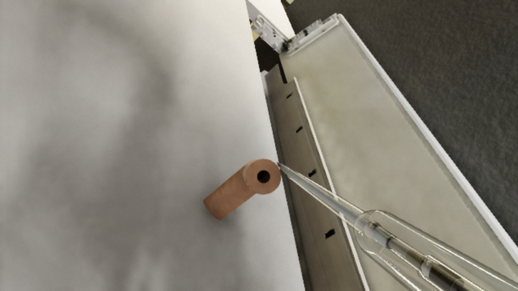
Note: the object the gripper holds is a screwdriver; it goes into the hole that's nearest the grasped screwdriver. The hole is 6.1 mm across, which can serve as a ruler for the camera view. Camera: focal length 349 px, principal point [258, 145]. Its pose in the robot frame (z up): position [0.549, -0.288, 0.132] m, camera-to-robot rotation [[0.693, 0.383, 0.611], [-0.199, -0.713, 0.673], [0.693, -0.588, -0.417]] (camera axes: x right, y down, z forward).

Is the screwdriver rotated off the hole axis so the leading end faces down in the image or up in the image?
Up
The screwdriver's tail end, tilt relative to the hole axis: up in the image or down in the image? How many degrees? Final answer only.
16.7 degrees down
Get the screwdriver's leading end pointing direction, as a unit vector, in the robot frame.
[0.18, 0.85, -0.49]
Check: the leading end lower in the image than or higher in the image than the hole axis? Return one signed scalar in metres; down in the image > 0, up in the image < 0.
-0.006
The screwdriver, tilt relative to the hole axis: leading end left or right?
Left
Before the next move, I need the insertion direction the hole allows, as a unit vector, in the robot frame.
[0.56, 0.66, -0.50]
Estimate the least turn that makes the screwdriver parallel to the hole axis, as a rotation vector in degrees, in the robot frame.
[-6, -11, -22]
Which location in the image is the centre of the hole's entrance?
[263, 176]
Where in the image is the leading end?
[277, 164]
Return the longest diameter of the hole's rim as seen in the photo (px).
13
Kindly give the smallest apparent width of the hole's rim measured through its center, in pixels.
13
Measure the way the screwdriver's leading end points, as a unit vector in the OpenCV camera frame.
[-0.39, -0.25, 0.89]
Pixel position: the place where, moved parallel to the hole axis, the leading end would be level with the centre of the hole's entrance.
[277, 164]
